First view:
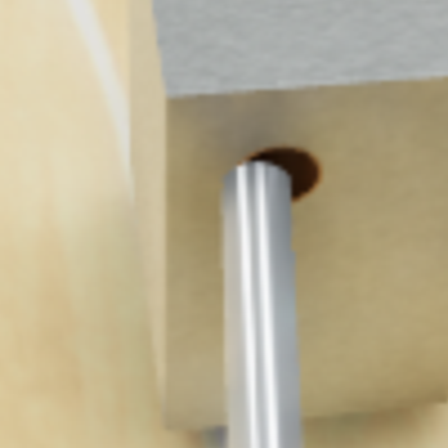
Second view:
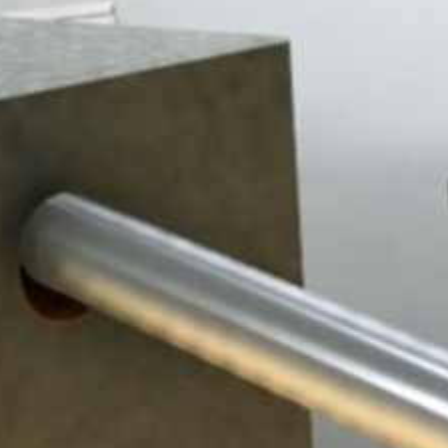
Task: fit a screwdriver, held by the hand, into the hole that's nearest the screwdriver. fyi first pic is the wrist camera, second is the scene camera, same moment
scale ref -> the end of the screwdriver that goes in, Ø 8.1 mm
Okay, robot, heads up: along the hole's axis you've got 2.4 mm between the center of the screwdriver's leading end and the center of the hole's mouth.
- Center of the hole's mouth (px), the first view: (276, 177)
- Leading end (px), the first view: (255, 178)
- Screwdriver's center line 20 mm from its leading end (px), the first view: (260, 335)
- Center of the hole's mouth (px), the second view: (67, 262)
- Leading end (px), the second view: (56, 236)
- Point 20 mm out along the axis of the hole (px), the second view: (236, 287)
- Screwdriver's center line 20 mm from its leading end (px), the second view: (208, 304)
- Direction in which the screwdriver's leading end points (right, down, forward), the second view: [-0.77, -0.20, 0.60]
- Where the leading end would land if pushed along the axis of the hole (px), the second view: (36, 234)
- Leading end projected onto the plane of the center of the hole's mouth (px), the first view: (252, 161)

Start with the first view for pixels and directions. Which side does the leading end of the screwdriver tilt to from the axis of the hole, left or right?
Right

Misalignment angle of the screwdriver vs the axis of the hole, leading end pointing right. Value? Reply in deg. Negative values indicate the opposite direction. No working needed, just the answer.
+8

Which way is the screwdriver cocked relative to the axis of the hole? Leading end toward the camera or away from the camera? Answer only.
Toward

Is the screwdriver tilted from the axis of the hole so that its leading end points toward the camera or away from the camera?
Toward

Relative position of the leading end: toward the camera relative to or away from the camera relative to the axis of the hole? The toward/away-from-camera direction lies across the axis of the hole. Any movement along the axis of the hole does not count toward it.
Toward

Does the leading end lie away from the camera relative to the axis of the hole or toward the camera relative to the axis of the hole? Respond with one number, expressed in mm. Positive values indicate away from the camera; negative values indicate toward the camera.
-3.6

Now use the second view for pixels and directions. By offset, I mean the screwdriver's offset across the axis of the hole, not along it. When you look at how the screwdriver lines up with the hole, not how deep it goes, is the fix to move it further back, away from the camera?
Yes

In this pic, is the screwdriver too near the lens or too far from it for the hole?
Too near

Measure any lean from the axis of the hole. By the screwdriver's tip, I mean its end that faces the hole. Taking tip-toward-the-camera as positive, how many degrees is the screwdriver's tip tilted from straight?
-3 degrees

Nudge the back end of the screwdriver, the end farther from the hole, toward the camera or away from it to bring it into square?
Away from it
